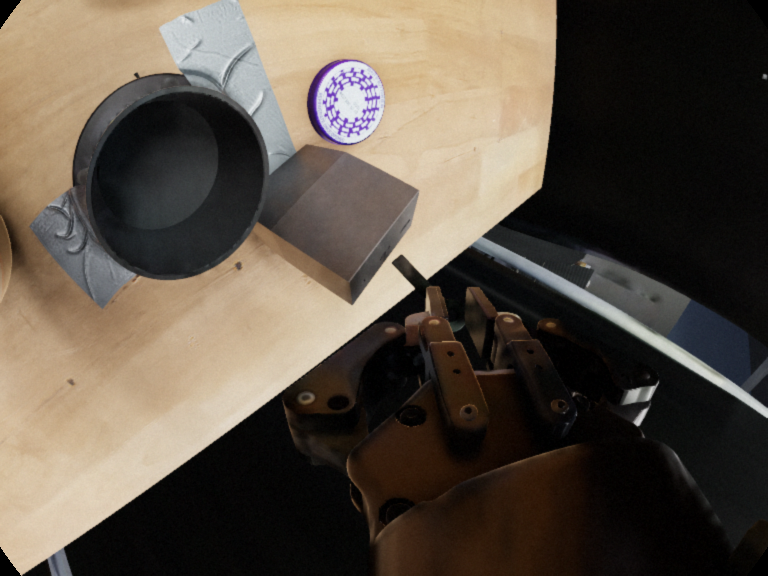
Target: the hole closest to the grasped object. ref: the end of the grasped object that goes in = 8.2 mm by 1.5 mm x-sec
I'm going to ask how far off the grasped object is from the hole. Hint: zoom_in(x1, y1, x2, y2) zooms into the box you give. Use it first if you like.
zoom_in(350, 200, 450, 300)
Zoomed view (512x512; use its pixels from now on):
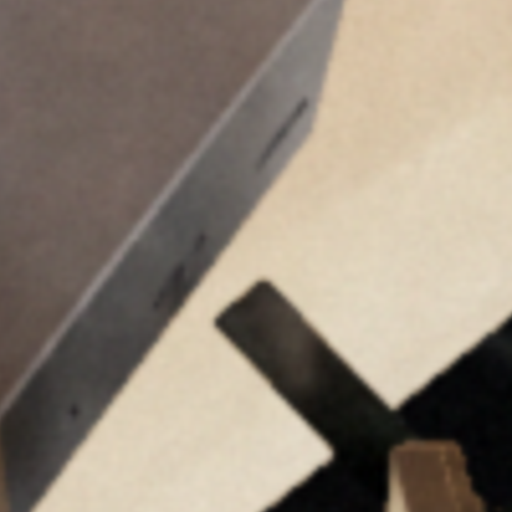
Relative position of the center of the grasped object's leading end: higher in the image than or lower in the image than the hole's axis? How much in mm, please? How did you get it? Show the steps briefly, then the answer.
Leading end at x=236, y=297, hole at x=181, y=268
Gap along the axis ≈ 7.3 mm
Pushed straight in, it lands at x=181, y=263
Its miss has a component of 4.6 px toward the top of the picture
Scale that way ≈ 8.95 px/mm
Offset = 4.6 / 8.95 = 0.5 mm
=> higher, 0.5 mm
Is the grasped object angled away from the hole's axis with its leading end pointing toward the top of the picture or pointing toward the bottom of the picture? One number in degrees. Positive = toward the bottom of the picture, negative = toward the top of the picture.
-14
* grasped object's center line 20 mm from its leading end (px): x=362, y=427
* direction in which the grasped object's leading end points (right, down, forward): [-0.68, -0.72, 0.11]
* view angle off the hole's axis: 78°
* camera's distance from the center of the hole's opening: 18.3 cm
